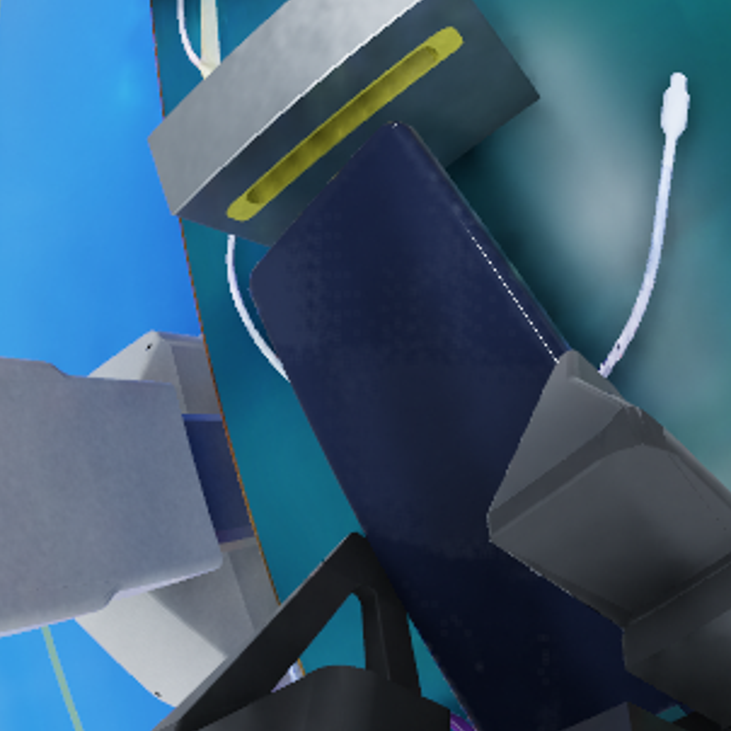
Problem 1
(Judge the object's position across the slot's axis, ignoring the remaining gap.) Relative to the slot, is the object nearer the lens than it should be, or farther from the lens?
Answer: Farther

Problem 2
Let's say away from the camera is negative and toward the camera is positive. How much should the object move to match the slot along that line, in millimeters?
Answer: +8.8 mm

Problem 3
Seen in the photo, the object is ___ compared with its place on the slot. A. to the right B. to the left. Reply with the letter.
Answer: B

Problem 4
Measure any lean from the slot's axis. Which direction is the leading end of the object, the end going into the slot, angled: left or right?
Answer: left

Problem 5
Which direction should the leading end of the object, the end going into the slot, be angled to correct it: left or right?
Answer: right

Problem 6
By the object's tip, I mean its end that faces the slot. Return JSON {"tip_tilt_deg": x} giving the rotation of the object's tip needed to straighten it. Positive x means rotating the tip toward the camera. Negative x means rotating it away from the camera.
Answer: {"tip_tilt_deg": 6}

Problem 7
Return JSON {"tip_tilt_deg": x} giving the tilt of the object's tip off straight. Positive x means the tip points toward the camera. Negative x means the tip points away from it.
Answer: {"tip_tilt_deg": -6}

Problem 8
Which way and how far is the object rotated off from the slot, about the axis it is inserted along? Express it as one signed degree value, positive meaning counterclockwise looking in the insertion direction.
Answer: +7°
